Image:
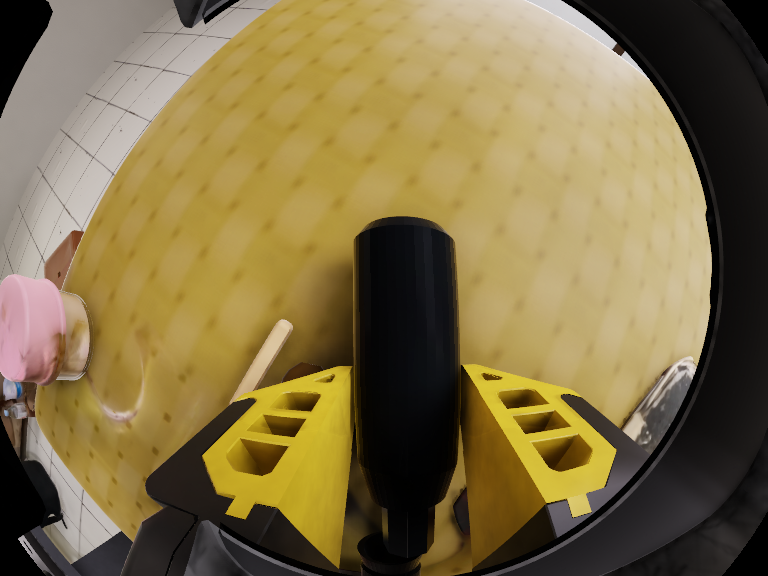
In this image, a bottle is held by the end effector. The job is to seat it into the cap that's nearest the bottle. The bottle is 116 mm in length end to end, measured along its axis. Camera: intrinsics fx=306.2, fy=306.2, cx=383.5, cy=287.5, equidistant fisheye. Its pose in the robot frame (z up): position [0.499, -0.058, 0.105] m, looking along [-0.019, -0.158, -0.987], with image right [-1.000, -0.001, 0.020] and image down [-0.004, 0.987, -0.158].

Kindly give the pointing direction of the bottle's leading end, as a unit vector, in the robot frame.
[-0.02, 1.00, 0.00]

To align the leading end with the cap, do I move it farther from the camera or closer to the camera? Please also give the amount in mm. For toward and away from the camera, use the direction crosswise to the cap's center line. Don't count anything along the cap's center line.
Farther, 2.8 mm

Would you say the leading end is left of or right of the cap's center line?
Right

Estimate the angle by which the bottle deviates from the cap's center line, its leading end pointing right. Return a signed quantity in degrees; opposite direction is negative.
1.0

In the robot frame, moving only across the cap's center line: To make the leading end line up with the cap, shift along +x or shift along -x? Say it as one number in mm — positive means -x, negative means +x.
-6.1

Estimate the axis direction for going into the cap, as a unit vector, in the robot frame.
[0.00, 1.00, -0.01]

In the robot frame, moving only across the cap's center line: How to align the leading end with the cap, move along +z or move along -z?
-z

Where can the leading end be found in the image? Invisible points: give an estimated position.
[408, 543]

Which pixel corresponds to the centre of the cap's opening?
[391, 546]

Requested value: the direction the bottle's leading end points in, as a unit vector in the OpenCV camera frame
[0.02, 0.99, -0.15]

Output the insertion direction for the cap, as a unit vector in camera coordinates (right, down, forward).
[0.00, 0.99, -0.15]

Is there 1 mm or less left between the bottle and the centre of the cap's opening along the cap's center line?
No

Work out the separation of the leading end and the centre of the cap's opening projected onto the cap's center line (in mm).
4.4 mm

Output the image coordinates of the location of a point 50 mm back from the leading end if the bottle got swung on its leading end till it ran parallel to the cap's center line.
[411, 426]

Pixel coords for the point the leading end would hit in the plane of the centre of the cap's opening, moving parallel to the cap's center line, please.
[408, 551]

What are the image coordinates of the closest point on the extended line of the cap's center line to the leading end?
[391, 538]

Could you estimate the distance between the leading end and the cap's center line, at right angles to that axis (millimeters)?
7.0 mm
